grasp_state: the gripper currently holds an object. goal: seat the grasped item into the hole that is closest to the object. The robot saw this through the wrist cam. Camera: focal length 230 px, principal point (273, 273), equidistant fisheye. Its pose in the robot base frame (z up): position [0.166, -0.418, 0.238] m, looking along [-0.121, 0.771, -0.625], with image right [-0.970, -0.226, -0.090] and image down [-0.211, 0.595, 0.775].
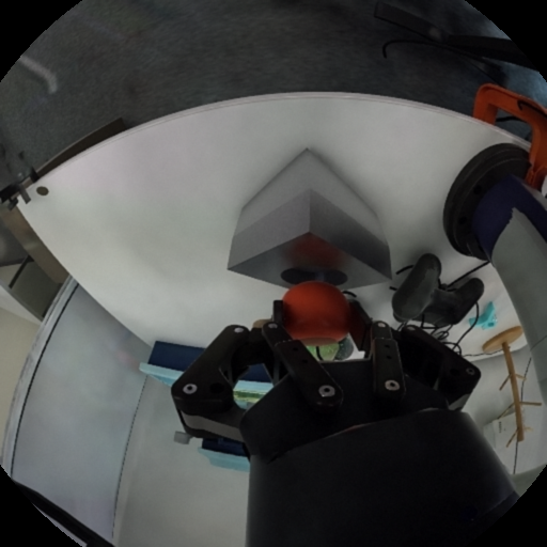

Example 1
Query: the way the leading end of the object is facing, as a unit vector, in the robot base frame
[0.09, -0.13, -0.99]
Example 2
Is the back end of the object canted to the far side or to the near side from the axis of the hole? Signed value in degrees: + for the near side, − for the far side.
11.0
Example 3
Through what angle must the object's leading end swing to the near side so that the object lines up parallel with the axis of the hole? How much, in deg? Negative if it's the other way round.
11.0
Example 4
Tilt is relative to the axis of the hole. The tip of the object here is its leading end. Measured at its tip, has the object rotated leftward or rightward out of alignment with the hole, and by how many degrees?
Leftward, 5.3°
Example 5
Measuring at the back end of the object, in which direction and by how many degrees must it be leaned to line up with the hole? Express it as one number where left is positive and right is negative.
+5.3°
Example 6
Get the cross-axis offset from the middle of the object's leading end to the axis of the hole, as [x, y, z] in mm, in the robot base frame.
[-0.7, -0.1, 0.0]
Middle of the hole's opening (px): (314, 278)
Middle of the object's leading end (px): (312, 289)
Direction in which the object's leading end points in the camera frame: [0.03, -0.86, 0.50]
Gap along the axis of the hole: 9.5 mm
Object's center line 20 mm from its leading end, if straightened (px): (311, 313)
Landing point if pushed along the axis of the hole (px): (313, 278)
